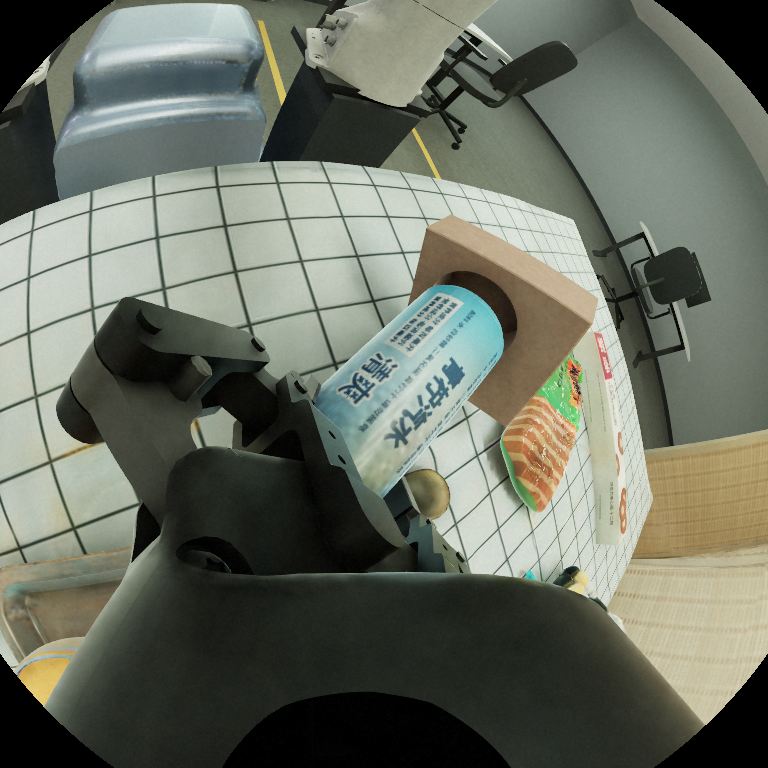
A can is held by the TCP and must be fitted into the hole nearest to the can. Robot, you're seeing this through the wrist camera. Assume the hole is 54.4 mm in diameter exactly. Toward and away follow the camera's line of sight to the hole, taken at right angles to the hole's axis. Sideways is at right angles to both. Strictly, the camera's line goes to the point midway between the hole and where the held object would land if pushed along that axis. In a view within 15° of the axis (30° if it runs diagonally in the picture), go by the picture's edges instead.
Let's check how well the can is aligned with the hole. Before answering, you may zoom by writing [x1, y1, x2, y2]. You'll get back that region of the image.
[300, 200, 570, 470]
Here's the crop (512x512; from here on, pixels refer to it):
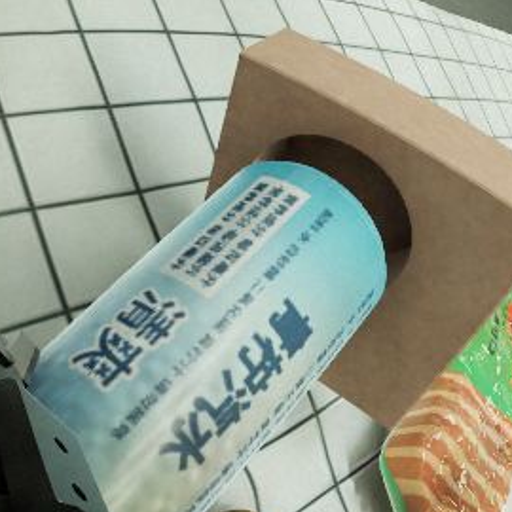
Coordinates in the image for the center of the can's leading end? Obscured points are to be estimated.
(313,231)
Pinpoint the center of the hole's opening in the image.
(324,220)
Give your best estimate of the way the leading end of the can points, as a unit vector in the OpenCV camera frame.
[0.66, -0.67, 0.33]
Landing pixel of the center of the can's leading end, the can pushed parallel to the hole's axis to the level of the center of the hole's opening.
(324,218)
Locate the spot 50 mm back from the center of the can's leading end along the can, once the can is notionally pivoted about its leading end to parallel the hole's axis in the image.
(218,337)
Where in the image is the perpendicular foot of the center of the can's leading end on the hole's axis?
(313,233)
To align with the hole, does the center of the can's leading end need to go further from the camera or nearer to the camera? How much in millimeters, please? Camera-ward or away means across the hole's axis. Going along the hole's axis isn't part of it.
Further, 0.6 mm
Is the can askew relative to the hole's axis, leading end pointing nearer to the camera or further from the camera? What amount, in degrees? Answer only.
Nearer, 12°
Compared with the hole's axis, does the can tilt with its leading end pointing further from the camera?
No
